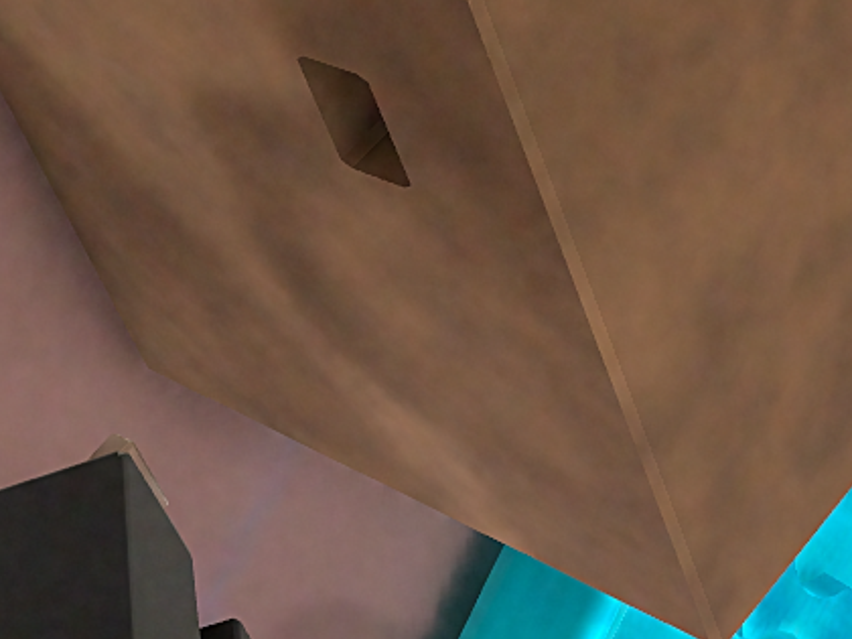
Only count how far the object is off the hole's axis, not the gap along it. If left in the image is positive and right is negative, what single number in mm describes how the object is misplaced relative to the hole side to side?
-3.8 mm
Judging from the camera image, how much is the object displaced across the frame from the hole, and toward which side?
3.8 mm toward the right
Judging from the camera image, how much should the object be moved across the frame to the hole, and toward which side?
3.8 mm toward the left
